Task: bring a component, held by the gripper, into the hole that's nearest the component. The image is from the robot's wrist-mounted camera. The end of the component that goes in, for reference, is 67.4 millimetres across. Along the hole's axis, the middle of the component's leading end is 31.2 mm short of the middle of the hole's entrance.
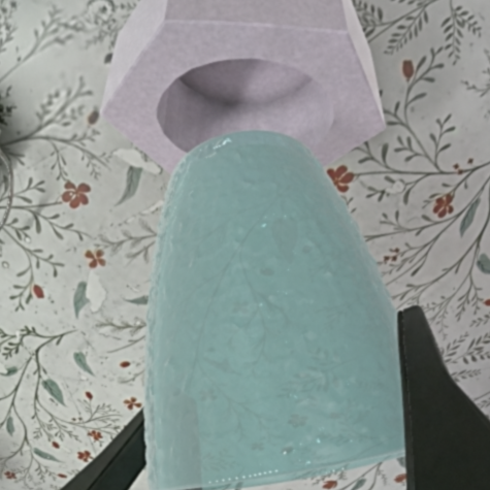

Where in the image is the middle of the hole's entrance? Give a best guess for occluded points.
(245, 119)
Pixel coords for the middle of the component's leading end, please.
(244, 179)
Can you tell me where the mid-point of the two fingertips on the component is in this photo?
(283, 371)
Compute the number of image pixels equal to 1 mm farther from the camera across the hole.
1.5
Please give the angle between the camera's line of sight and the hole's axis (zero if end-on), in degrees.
52.7
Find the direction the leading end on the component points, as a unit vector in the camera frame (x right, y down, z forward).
[-0.14, -0.85, 0.51]
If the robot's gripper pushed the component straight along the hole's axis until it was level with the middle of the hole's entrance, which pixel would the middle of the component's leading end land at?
(244, 109)
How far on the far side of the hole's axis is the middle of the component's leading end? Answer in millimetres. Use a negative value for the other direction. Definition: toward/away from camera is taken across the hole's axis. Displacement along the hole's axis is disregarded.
-6
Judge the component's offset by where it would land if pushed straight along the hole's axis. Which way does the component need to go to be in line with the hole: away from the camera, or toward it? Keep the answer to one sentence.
It needs to go away from the camera.
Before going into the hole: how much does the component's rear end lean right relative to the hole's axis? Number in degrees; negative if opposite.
8.0
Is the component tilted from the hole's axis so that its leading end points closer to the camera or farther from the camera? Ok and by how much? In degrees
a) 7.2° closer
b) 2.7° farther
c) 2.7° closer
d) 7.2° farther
d
